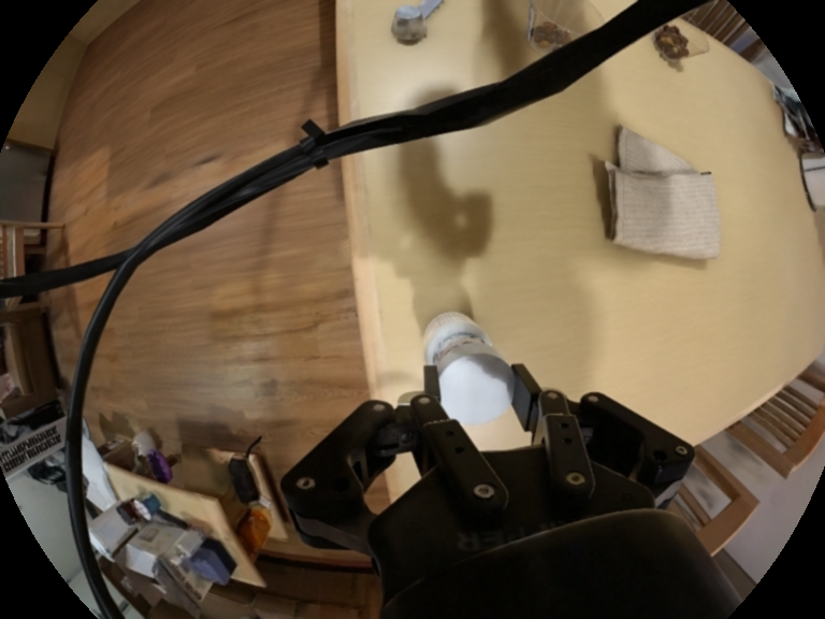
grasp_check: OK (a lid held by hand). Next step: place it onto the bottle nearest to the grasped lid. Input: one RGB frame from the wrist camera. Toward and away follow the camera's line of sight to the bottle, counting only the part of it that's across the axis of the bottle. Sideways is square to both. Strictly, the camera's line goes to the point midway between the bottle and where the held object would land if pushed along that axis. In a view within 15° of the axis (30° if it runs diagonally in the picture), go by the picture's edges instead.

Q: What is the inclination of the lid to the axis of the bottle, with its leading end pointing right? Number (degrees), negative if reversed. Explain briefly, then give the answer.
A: Leading end at (472, 378)
10 mm back along its center line: (475, 386)
If it were straight, that would be at (475, 384)
The difference has a component of 1.3 px left
At about 1.82 px/mm, that's 1.3 / 1.82 = 0.7 mm
Its tail end leans asin(0.7 / 10) = 4° that way, so its leading end points right
Answer: 4
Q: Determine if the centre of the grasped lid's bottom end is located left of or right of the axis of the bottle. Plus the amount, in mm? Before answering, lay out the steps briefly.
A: Leading end at (472, 378), bottle at (468, 370)
Gap along the axis ≈ 13.8 mm
Pushed straight on, it lands at (468, 370)
Its miss has a component of 0.3 px right
Scale that way ≈ 1.61 px/mm
Offset = 0.3 / 1.61 = 0.2 mm
Answer: 0.2 mm right
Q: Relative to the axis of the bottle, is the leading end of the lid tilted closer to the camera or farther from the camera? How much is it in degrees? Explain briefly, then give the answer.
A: If it were straight, the lid would be seen about 22° from end-on
It's seen about 27° from end-on
Its tail end leans 27 - 22 = 5° farther from the camera, so its leading end points closer to the camera
Answer: 5 deg closer
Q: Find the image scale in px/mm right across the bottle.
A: 1.6
